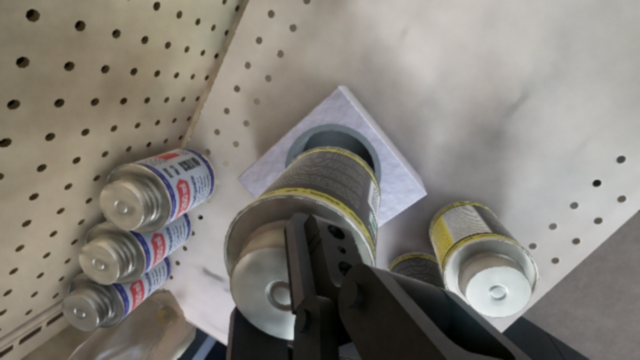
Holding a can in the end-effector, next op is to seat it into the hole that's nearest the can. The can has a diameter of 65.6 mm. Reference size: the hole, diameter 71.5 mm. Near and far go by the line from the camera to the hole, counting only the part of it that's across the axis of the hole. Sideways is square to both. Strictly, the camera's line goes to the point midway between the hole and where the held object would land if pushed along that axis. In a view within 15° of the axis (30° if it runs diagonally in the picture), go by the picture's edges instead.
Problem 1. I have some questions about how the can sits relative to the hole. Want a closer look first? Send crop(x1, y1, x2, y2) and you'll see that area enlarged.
crop(230, 110, 480, 360)
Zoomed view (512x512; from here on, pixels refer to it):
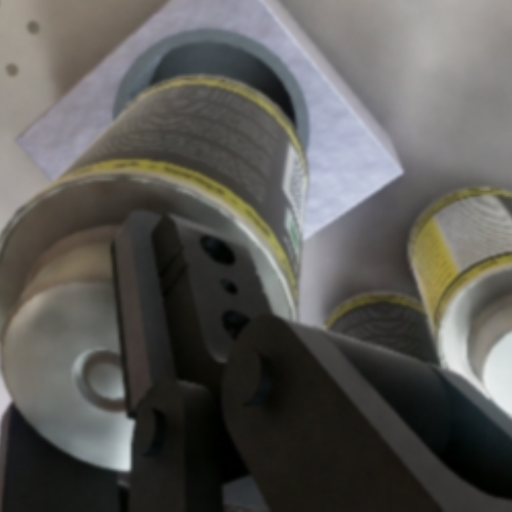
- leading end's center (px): (204, 174)
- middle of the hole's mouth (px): (208, 129)
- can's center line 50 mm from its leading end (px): (168, 251)
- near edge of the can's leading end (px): (253, 86)
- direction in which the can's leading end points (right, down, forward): [0.21, -0.33, 0.92]
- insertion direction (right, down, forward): [0.19, -0.28, 0.94]

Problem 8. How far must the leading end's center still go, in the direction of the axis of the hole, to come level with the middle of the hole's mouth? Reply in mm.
Unclear from this far: probably 57 to 84 mm. A closer look would settle it.
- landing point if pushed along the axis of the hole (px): (228, 126)

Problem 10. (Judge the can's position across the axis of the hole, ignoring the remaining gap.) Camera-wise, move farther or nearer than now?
Farther

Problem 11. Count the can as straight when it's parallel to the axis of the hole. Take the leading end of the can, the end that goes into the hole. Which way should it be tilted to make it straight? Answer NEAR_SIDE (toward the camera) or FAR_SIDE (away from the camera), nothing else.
FAR_SIDE

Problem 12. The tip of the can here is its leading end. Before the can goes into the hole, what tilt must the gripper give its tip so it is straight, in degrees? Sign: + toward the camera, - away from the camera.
-3°

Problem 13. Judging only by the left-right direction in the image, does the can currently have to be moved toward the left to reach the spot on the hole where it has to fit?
Yes

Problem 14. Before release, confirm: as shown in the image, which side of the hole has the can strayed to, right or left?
Right
